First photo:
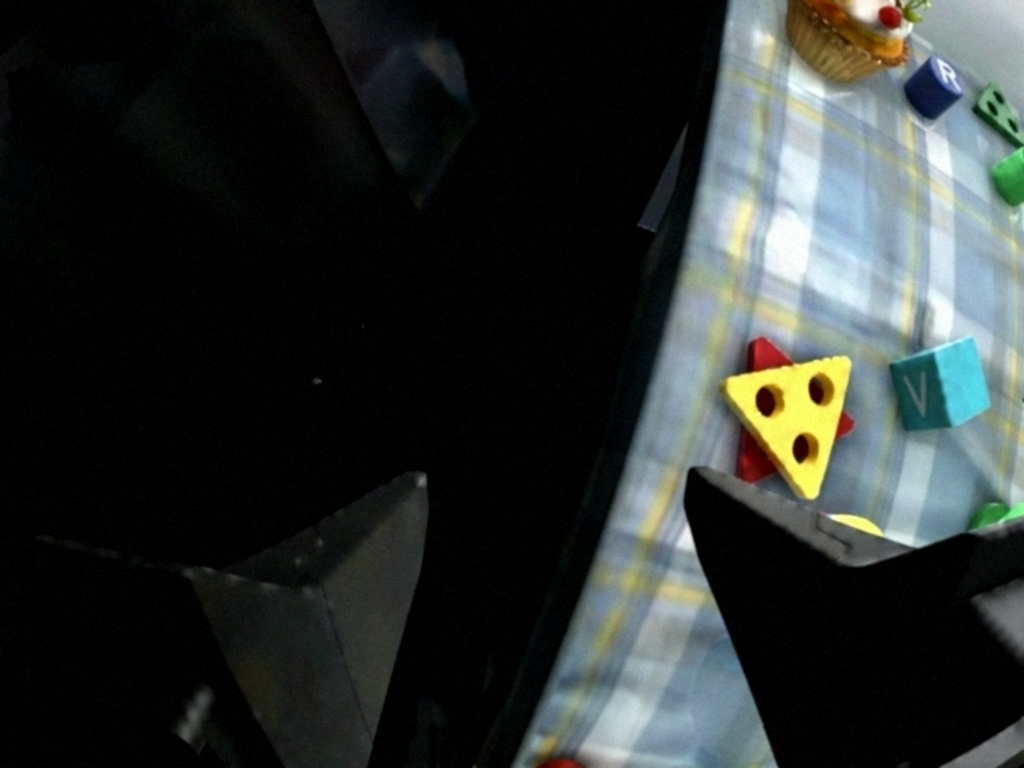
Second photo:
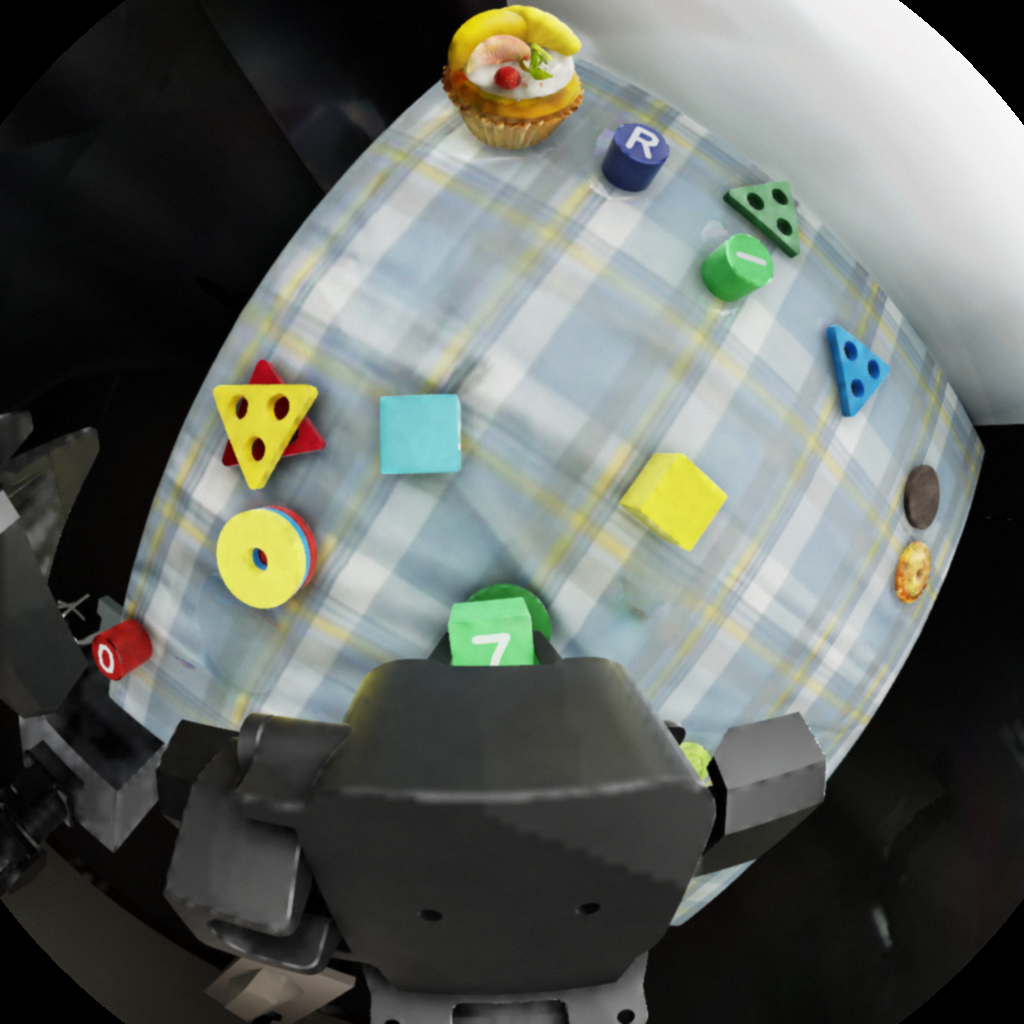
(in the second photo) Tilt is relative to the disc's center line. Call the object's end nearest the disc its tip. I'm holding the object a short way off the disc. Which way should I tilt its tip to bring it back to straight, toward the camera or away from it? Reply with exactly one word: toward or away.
toward
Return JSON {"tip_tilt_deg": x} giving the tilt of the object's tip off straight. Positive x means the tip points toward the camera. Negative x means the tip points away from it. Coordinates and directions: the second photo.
{"tip_tilt_deg": -5}
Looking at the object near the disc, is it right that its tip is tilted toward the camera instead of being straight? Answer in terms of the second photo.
No
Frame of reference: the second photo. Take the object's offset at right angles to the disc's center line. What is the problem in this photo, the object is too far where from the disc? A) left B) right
A
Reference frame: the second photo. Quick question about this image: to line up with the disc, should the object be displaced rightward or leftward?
It should be displaced rightward.
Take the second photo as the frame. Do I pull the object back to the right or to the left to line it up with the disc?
right
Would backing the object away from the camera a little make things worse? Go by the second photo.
No
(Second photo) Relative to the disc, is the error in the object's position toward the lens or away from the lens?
Toward the lens
